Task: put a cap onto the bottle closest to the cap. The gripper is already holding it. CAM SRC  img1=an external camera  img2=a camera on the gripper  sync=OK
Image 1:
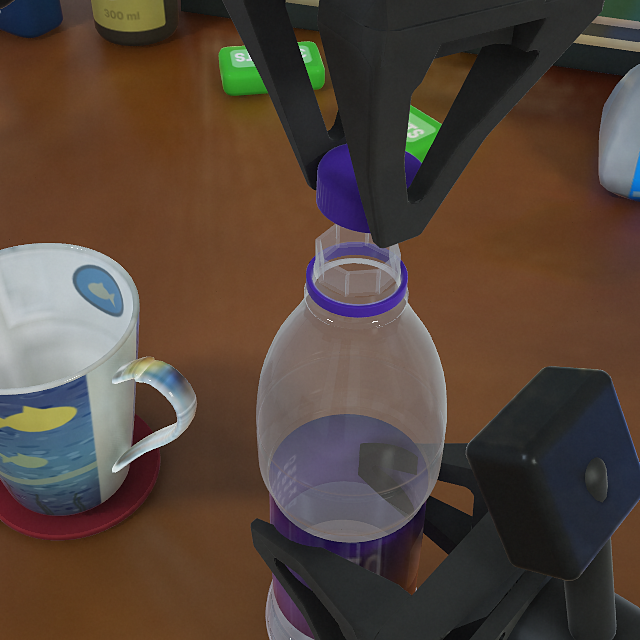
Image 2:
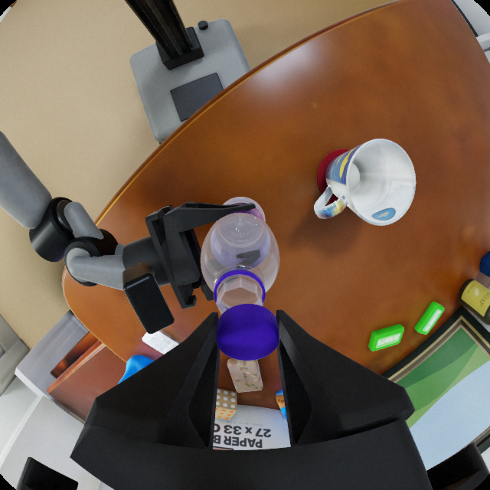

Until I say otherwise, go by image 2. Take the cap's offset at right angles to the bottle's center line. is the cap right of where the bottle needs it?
yes
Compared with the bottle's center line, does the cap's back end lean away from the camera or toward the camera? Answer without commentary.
Away
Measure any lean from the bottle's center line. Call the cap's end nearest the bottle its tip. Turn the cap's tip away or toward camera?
away
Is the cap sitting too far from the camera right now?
Yes
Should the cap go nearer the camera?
Yes
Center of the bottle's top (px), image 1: (358, 246)
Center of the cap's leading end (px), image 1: (369, 203)
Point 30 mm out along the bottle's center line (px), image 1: (362, 156)
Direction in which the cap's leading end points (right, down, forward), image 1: [-0.08, 0.76, 0.65]
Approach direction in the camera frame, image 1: [-0.01, 0.73, 0.69]
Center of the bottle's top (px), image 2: (239, 305)
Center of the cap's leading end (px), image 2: (247, 326)
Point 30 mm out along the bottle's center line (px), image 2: (238, 344)
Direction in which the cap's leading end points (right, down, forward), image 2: [-0.02, -0.40, 0.92]
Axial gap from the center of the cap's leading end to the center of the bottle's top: 10 mm
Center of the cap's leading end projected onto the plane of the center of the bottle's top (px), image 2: (247, 314)
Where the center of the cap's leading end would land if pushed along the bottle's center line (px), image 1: (367, 232)
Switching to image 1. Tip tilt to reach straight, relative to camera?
3° away from the camera.
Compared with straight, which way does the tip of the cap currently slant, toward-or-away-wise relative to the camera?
Toward the camera
